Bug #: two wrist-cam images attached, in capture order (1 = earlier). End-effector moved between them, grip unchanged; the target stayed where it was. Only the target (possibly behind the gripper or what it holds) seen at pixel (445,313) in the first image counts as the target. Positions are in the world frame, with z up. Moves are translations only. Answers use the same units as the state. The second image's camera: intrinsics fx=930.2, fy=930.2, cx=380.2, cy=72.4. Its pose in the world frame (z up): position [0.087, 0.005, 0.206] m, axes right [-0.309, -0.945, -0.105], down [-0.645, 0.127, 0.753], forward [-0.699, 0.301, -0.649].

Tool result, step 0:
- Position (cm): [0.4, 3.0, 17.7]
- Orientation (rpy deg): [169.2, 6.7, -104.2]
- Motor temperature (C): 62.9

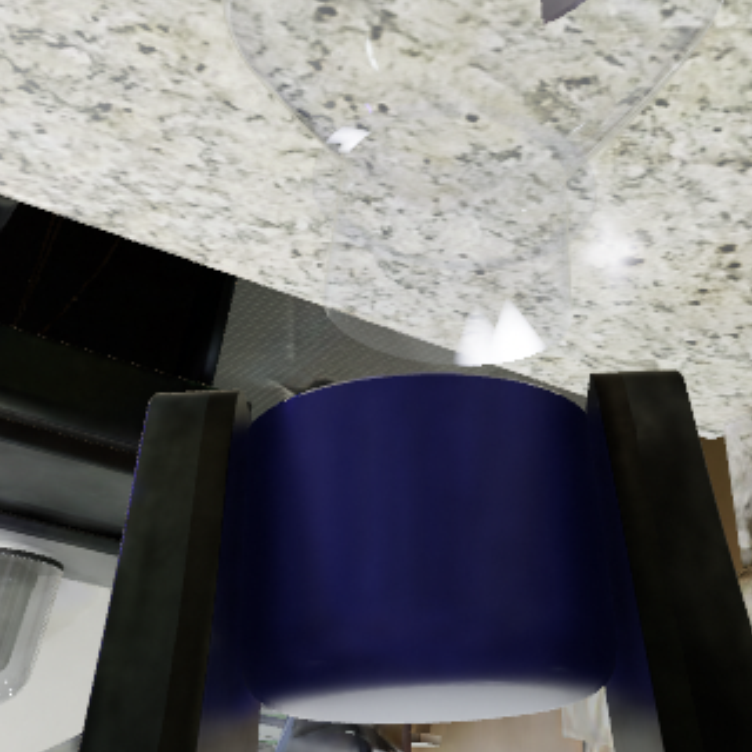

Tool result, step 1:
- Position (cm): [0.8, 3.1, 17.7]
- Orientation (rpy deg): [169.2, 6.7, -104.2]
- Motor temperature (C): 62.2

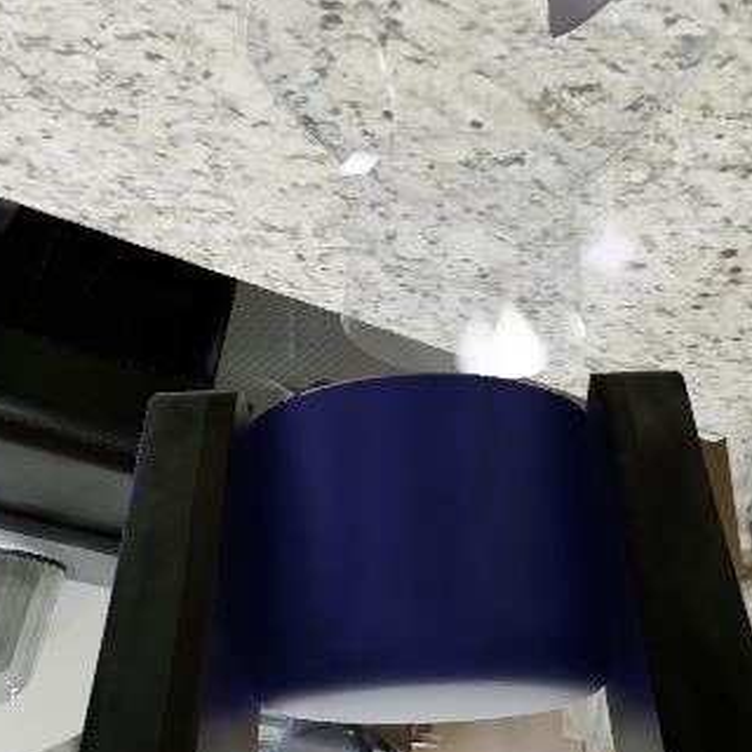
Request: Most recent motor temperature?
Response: 62.2 C

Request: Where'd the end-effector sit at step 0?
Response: [0.4, 3.0, 17.7]

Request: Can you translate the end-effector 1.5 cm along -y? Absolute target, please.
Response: [0.8, 1.6, 17.7]
